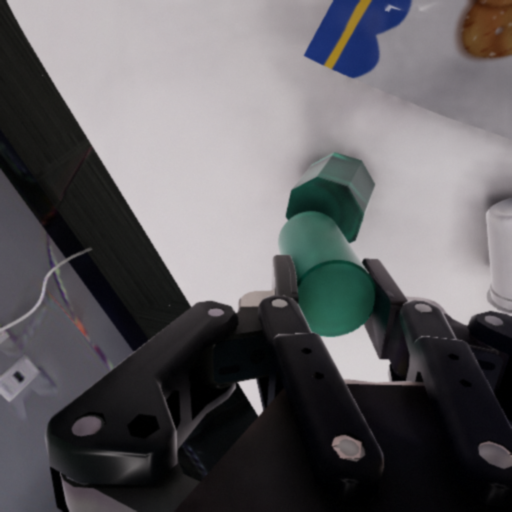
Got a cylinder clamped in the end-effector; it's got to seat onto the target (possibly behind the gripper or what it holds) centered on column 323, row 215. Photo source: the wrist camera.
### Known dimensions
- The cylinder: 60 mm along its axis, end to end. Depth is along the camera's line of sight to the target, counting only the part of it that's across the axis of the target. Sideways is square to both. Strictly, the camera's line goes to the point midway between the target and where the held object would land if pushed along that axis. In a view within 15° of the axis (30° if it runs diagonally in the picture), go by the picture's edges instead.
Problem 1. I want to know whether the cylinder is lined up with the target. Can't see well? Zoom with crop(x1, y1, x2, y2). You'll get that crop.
crop(190, 140, 410, 360)
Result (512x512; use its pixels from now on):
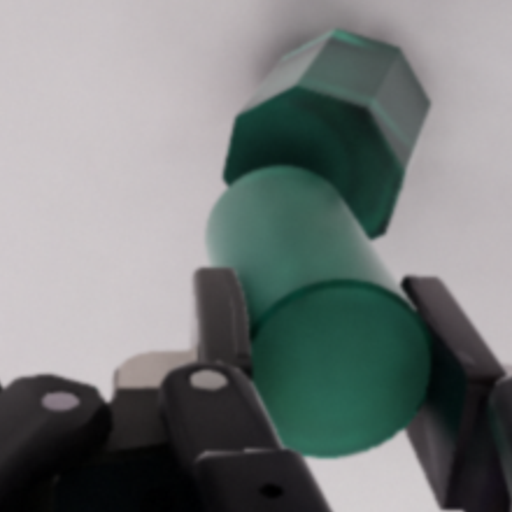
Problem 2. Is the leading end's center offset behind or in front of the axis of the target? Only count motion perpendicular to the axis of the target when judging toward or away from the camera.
behind
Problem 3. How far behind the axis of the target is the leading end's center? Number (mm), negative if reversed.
6
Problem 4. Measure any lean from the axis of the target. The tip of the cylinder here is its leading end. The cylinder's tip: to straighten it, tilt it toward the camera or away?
Toward, by 21°.
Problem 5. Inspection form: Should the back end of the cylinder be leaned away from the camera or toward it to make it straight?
The back end should be leaned 21° away from the camera.
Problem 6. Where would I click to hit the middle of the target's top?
(309, 175)
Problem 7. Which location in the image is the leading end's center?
(277, 235)
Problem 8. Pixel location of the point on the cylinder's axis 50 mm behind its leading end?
(321, 333)
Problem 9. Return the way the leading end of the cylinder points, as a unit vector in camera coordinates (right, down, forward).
[-0.03, -0.34, 0.94]
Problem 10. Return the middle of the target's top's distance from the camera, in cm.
22.1 cm
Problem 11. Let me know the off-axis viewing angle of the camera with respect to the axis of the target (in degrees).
29°
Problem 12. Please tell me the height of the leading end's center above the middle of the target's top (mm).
18 mm
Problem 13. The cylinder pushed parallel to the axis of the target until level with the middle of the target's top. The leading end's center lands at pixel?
(299, 196)
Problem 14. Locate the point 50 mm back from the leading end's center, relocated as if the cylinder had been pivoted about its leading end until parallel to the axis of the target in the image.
(195, 377)
